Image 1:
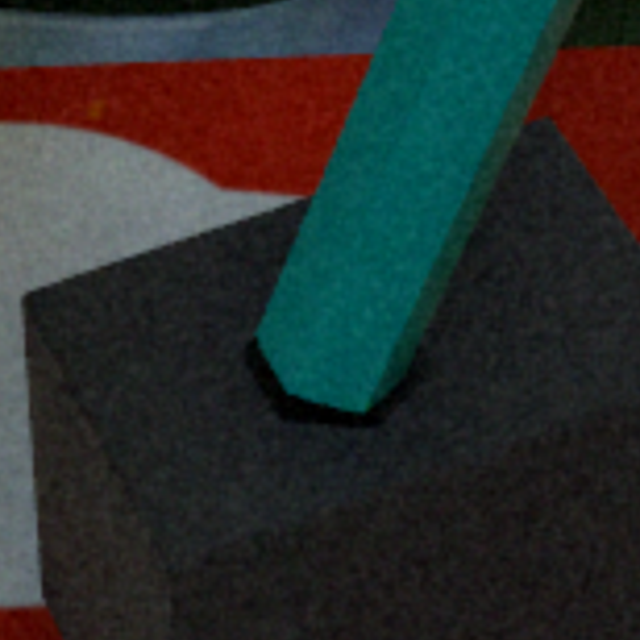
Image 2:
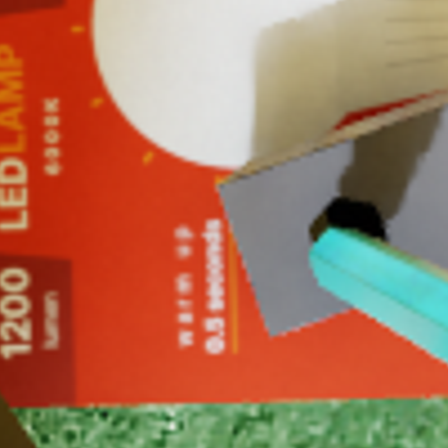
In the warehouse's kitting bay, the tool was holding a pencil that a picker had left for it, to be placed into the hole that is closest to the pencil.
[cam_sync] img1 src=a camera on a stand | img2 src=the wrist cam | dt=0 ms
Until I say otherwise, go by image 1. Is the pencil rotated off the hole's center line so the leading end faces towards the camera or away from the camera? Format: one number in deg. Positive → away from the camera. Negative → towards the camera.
-5
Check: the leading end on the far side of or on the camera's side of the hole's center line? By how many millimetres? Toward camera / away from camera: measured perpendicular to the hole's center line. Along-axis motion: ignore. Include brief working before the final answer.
Leading end at (326, 362), hole at (336, 359)
Gap along the axis ≈ 2.6 mm
Pushed straight in, it lands at (325, 394)
Its miss has a component of 35.4 px towards the camera
Scale that way ≈ 15.52 px/mm
Offset = 35.4 / 15.52 = 2.3 mm
=> 2.3 mm to the camera's side
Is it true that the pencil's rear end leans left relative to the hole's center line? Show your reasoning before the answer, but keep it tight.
Leading end at (326, 362)
20 mm back along its center line: (453, 78)
If it were straight, that would be at (335, 86)
The difference has a component of 119.1 px right
At about 21.91 px/mm, that's 119.1 / 21.91 = 5.4 mm
Its rear end leans asin(5.4 / 20) = 16° that way, so its leading end points left
=> no
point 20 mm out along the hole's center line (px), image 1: (345, 89)
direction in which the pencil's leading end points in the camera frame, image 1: [-0.24, 0.70, 0.67]
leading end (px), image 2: (339, 257)
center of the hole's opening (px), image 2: (348, 235)
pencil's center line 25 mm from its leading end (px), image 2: (385, 281)
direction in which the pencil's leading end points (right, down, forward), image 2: [-0.24, 0.05, 0.97]
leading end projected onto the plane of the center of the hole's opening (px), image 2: (341, 254)
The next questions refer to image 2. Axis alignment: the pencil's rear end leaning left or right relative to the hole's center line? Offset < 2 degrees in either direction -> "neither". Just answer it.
right
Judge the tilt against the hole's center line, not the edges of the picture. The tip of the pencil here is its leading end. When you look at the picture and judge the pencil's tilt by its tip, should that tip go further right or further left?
The tip should go further right.
